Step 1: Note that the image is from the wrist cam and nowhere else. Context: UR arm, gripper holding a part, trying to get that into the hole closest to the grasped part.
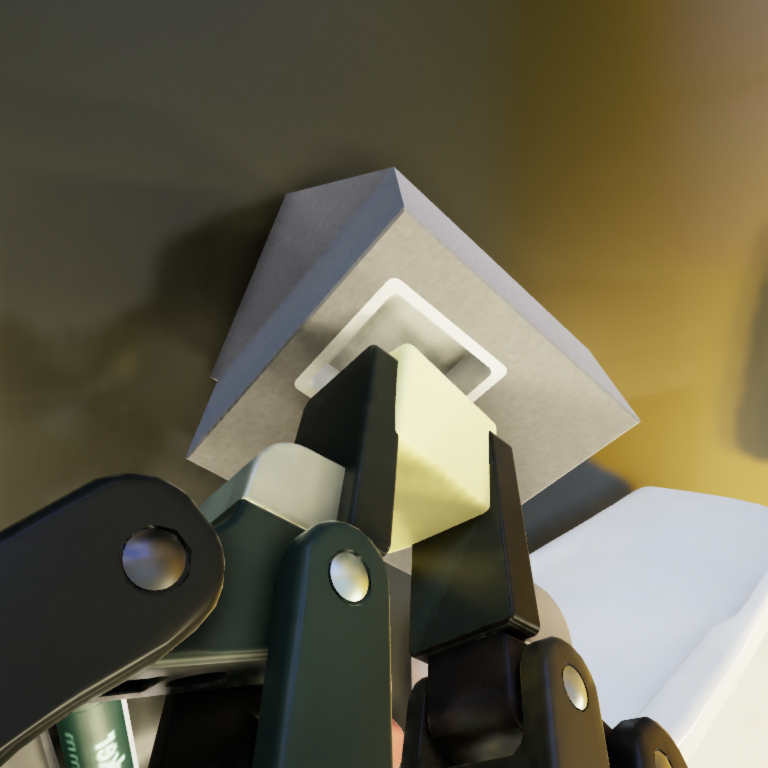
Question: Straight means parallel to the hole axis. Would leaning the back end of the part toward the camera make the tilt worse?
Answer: No
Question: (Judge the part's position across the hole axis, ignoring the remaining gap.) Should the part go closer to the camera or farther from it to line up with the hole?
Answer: Closer
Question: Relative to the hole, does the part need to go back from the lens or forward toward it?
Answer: Forward toward the lens, 3 mm.
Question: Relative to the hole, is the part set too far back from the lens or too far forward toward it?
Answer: Too far back from the lens, 3 mm.
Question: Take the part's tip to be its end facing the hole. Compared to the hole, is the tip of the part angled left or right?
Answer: Right.
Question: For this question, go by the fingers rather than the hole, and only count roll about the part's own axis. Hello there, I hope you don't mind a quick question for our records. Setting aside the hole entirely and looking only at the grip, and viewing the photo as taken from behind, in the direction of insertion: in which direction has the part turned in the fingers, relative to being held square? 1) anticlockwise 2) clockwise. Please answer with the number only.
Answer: 2
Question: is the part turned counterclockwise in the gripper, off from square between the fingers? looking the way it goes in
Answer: no
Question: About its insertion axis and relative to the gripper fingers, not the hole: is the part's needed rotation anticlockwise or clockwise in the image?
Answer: anticlockwise
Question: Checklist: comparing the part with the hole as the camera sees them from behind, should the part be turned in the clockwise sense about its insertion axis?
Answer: No
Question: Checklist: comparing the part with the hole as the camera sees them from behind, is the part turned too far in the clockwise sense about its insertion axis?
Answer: Yes
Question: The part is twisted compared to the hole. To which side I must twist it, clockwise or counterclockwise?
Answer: Counterclockwise
